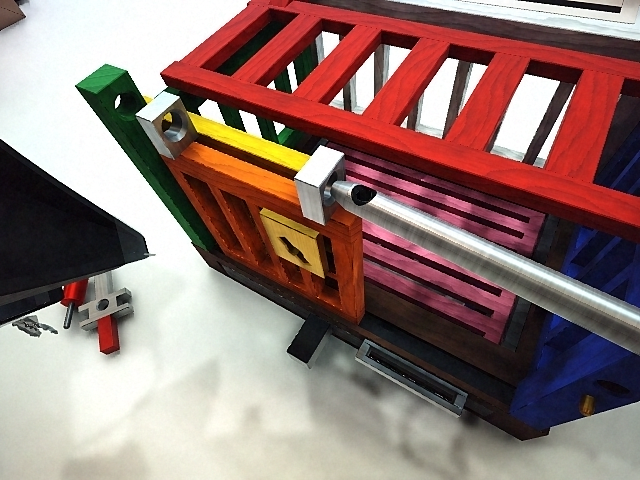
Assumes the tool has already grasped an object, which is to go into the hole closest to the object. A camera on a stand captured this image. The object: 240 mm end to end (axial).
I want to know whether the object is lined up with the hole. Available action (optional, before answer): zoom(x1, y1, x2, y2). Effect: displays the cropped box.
zoom(300, 130, 430, 260)
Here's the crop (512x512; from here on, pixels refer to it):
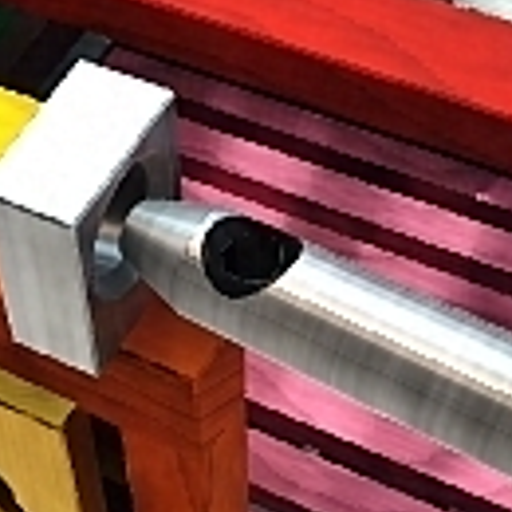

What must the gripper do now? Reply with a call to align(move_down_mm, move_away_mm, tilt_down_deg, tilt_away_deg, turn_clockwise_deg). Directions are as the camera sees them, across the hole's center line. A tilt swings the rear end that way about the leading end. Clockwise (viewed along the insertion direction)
align(-0.1, 2.4, -4, 6, 0)

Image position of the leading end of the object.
[135, 228]

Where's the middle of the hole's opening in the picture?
[132, 225]

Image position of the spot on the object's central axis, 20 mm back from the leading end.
[385, 346]

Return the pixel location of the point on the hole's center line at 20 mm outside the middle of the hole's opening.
[390, 324]

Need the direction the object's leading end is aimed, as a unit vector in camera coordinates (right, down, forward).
[-0.78, -0.44, 0.45]

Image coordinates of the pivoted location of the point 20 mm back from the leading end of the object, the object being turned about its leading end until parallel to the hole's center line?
[401, 330]

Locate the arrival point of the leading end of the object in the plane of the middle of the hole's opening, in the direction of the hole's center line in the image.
[119, 222]

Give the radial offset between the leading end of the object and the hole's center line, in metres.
0.002 m
